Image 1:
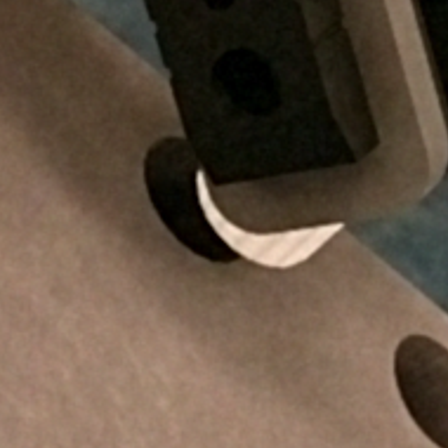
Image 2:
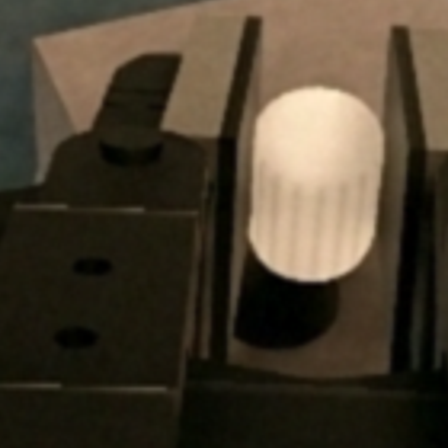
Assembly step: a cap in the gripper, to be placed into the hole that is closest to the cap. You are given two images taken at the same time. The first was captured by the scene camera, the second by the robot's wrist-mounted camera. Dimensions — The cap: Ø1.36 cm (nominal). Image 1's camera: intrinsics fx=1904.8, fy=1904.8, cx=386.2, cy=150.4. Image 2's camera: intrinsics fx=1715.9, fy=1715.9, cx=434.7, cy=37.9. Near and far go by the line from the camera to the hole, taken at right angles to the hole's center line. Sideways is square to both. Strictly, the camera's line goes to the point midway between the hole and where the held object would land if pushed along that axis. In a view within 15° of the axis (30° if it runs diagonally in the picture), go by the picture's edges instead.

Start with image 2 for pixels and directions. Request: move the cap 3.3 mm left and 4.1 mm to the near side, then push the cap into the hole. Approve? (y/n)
No. Swing the cap's back end 6.9 degrees to the far side, pivoting on its leading end. Then make that move, and slide it straight in.

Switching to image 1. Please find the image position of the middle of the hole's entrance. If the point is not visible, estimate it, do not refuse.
(199, 199)

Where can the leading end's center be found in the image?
(247, 215)

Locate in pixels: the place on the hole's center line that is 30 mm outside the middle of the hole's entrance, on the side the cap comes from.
(415, 42)

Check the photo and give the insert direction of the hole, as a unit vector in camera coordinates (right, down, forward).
[-0.72, 0.49, 0.49]

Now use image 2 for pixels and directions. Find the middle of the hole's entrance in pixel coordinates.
(275, 297)

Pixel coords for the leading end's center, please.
(310, 236)

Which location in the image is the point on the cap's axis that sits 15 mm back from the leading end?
(317, 151)

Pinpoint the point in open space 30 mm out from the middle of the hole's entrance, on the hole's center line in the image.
(289, 98)

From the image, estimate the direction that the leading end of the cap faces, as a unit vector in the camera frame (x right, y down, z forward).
[-0.10, 0.67, 0.73]

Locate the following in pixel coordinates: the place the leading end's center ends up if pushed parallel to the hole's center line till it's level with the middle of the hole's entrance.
(306, 271)

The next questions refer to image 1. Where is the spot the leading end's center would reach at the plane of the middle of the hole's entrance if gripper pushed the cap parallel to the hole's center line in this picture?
(207, 243)
